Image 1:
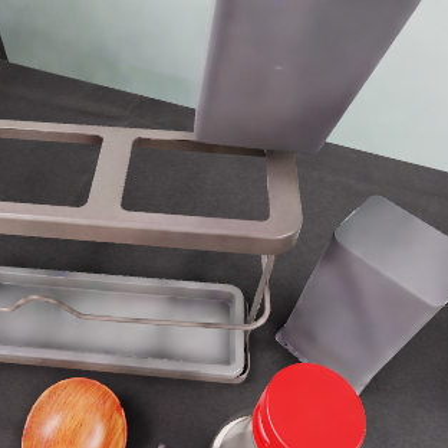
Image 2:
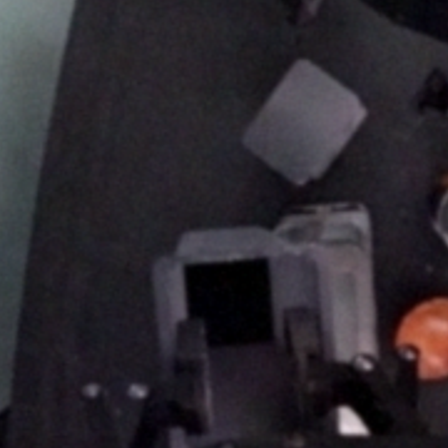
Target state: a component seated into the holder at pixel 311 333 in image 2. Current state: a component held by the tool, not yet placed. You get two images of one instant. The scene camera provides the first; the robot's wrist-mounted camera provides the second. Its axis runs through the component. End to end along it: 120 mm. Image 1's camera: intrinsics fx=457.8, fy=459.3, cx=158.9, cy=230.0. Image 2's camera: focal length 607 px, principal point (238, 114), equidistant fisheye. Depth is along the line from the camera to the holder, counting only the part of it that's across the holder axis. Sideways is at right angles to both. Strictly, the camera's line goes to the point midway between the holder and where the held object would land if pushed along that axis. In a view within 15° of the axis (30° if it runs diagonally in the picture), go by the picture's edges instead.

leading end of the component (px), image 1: (257, 110)
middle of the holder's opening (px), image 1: (196, 176)
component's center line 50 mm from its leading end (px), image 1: (289, 26)
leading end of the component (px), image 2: (227, 288)
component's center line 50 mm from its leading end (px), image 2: (234, 309)
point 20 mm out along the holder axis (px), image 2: (307, 346)
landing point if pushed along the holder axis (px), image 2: (231, 284)
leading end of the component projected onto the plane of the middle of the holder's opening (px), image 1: (255, 123)
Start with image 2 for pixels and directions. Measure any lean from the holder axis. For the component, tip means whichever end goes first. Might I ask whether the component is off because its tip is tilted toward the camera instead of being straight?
No
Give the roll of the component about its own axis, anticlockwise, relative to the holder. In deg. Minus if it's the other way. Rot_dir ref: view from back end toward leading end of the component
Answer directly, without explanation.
0
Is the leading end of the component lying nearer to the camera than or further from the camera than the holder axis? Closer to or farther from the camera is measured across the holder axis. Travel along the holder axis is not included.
nearer
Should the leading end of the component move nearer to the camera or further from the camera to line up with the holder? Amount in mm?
further, 4 mm
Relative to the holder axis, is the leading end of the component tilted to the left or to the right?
left
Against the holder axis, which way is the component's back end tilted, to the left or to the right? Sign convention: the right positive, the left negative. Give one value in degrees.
12
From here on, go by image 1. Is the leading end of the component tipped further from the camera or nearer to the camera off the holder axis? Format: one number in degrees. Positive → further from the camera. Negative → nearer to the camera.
15
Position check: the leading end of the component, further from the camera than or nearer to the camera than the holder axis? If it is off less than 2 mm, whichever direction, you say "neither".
further
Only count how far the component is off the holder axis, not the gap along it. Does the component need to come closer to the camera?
Yes.
